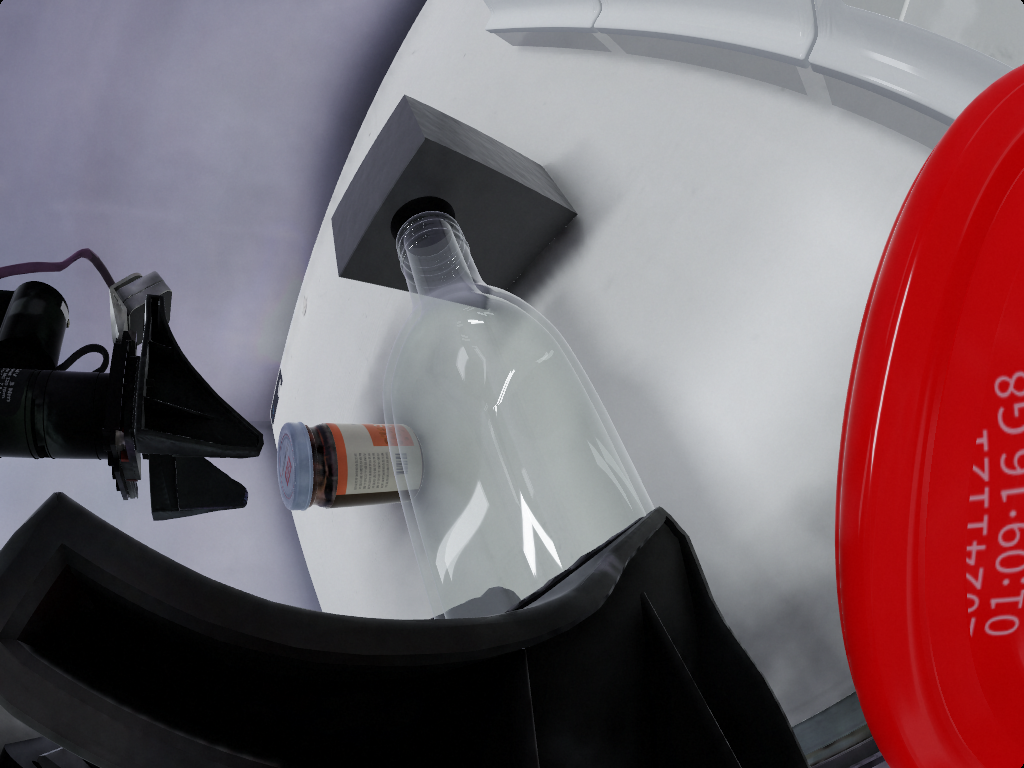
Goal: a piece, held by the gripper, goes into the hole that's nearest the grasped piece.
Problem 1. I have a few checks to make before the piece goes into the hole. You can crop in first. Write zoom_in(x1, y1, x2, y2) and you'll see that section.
zoom_in(260, 100, 600, 440)
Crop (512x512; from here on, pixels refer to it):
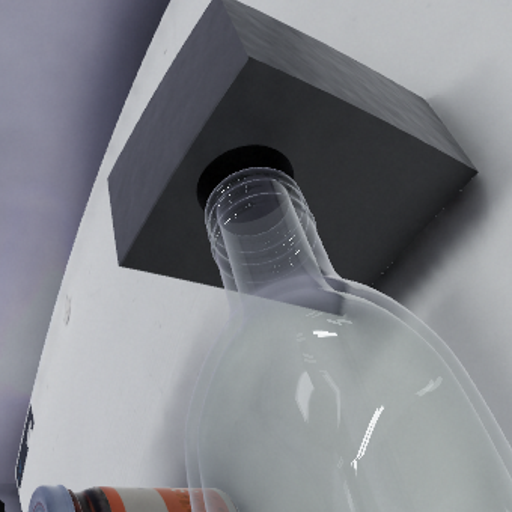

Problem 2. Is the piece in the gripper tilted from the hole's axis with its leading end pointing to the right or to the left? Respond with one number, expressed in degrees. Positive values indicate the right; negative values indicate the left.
0

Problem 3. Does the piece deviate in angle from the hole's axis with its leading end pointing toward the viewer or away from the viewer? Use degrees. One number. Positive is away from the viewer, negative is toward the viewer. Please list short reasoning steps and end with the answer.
Leading end at (252, 205)
50 mm back along its center line: (293, 321)
If it were straight, that would be at (297, 330)
The difference has a component of 9.3 px toward the viewer
At about 2.37 px/mm, that's 9.3 / 2.37 = 3.9 mm
Its tail end leans asin(3.9 / 50) = 4° that way, so its leading end points away from the viewer
So: 4
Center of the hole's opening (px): (245, 185)
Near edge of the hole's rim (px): (232, 148)
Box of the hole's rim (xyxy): [196, 145, 293, 223]
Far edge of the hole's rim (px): (257, 219)
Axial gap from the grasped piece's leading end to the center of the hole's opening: 10.3 mm
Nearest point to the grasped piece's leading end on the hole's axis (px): (253, 206)
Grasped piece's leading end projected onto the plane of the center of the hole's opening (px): (245, 185)
